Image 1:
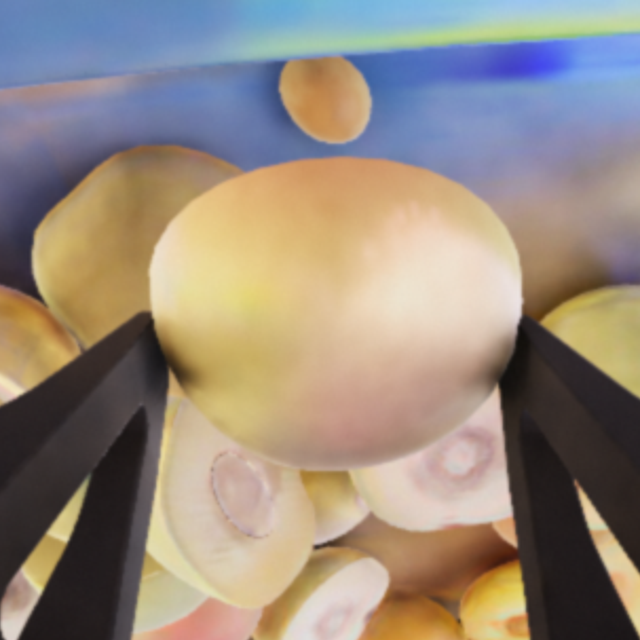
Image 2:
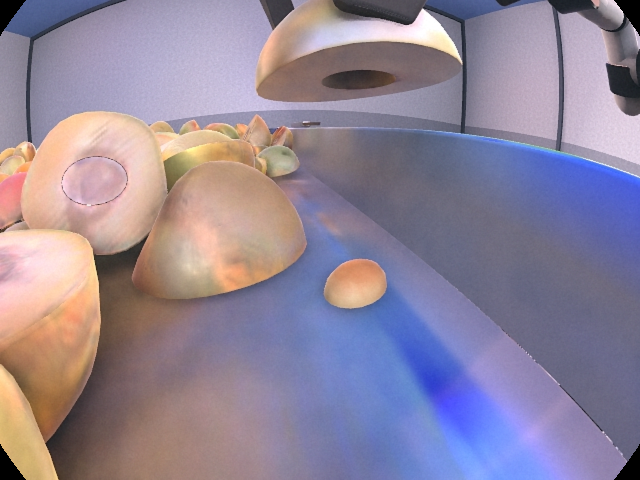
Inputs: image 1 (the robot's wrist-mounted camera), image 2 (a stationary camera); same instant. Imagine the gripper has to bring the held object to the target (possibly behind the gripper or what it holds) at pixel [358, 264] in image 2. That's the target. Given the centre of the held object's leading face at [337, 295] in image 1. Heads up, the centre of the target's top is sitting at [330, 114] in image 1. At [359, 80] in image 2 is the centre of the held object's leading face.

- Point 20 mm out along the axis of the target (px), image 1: [343, 169]
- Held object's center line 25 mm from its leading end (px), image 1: [338, 443]
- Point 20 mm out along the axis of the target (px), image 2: [363, 200]
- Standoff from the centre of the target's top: 53.3 mm
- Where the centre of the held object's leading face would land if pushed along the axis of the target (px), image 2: [353, 256]
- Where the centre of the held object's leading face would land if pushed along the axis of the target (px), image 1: [304, 116]

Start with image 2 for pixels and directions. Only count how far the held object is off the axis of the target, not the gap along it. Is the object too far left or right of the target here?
left

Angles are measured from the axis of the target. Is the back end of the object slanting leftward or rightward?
It slants leftward.

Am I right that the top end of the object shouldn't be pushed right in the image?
No

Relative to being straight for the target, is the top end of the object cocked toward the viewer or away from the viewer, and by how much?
Away from the viewer, 4°

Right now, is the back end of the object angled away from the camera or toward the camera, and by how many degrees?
Away from the camera, 4 degrees

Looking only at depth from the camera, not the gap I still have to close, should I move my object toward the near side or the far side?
Toward the near side.

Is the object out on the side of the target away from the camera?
Yes
